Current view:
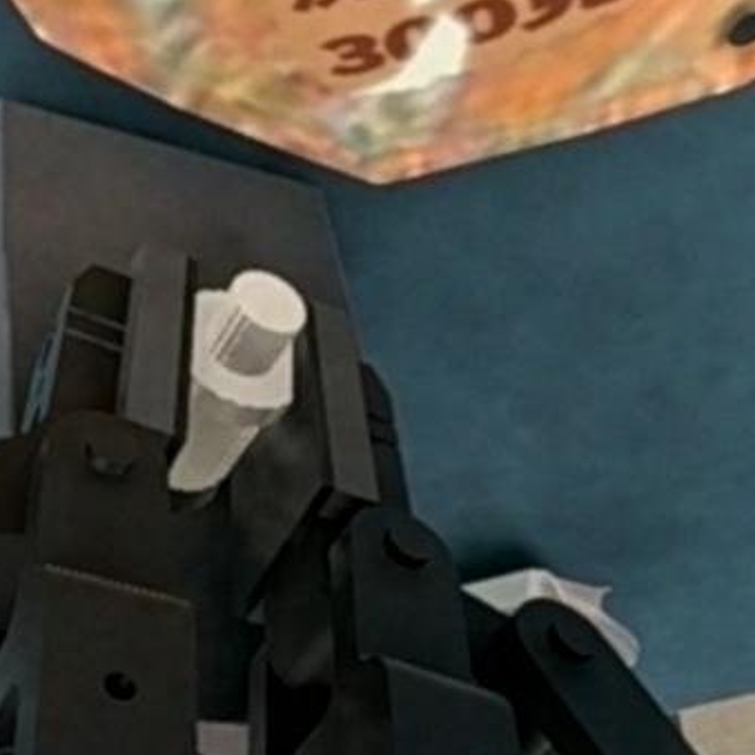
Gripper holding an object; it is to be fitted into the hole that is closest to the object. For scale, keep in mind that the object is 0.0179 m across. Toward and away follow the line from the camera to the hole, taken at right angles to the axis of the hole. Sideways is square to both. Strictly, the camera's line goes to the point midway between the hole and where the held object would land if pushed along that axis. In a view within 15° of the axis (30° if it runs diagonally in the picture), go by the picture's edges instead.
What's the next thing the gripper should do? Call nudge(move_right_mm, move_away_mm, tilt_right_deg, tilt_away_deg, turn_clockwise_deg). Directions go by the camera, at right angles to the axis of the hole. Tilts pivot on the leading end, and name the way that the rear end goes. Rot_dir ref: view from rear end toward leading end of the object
nudge(-1.7, -0.1, 0, 0, 0)
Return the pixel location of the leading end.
(174, 445)
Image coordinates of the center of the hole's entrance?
(154, 453)
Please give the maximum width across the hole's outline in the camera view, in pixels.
144 px
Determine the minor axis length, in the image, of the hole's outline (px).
104 px
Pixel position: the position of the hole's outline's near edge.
(124, 499)
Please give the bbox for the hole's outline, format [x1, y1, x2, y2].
[85, 396, 219, 513]
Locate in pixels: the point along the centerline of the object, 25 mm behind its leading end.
(258, 318)
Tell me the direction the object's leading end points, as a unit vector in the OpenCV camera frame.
[-0.42, 0.56, 0.72]
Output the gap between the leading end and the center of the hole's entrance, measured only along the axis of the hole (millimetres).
3 mm
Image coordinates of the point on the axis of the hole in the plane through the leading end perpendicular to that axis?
(163, 439)
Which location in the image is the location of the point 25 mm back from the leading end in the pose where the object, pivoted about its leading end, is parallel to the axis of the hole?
(258, 317)
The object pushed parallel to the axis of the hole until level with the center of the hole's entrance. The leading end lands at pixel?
(165, 460)
